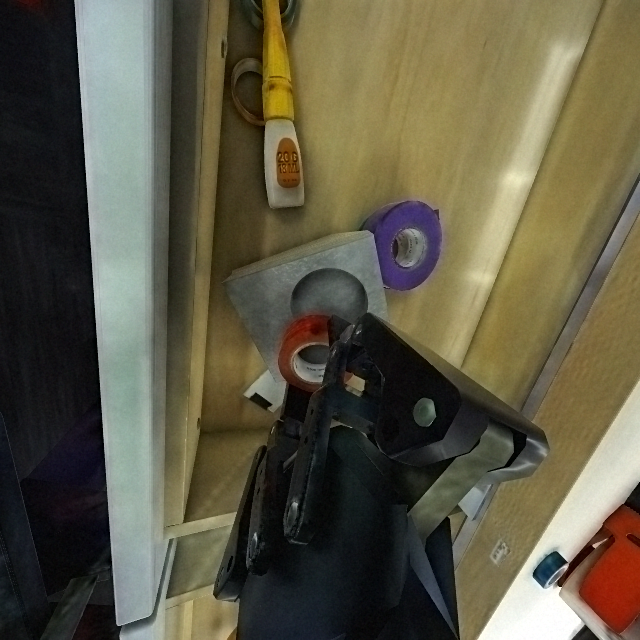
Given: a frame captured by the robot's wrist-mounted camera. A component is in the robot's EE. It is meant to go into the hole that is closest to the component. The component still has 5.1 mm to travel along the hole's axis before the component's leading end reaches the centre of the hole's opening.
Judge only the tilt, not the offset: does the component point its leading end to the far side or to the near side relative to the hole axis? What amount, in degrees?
Near side, 1 degree
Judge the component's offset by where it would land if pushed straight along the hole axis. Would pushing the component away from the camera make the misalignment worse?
Yes
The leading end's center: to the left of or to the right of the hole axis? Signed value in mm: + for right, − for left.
-8.0
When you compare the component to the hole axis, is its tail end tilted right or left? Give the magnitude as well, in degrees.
0 degrees
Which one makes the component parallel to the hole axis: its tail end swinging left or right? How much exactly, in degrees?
0 degrees
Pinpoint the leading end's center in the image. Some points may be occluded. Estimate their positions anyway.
(317, 346)
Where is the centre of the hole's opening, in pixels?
(328, 307)
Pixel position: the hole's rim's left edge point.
(289, 307)
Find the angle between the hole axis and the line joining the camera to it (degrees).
25 degrees
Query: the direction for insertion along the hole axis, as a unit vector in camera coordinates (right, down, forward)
[0.01, -0.47, 0.88]
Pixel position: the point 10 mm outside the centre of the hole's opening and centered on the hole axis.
(329, 313)
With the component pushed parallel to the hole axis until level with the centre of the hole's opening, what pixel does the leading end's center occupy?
(317, 342)
